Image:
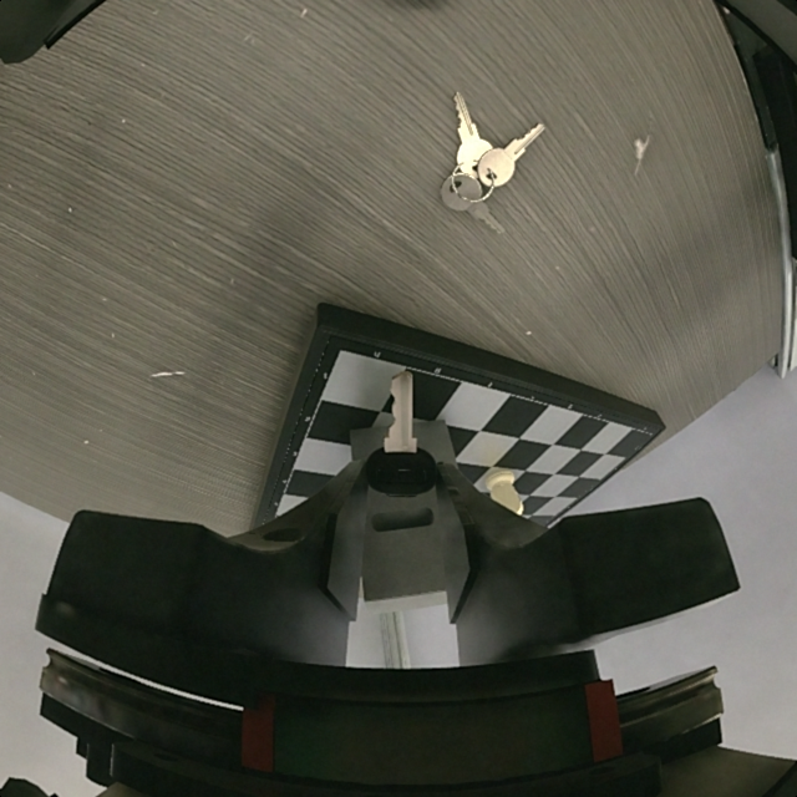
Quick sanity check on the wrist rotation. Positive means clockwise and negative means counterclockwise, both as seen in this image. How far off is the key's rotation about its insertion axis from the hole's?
10°
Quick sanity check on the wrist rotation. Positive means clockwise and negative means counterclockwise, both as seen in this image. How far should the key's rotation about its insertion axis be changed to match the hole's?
-10°
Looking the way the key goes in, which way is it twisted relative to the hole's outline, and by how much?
Clockwise, 10°
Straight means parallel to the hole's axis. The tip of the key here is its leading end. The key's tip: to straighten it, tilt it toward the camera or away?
Away, by 2°.
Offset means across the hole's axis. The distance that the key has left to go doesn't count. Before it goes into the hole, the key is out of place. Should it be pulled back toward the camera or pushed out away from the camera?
Pushed out
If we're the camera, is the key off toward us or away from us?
toward us
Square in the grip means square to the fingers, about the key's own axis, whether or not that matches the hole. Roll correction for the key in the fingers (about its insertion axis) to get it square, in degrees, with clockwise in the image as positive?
-2°
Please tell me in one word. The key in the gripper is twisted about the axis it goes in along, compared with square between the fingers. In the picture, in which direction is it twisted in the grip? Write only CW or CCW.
CW
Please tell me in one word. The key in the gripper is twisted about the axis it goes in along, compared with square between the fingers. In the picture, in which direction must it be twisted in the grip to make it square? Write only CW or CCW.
CCW
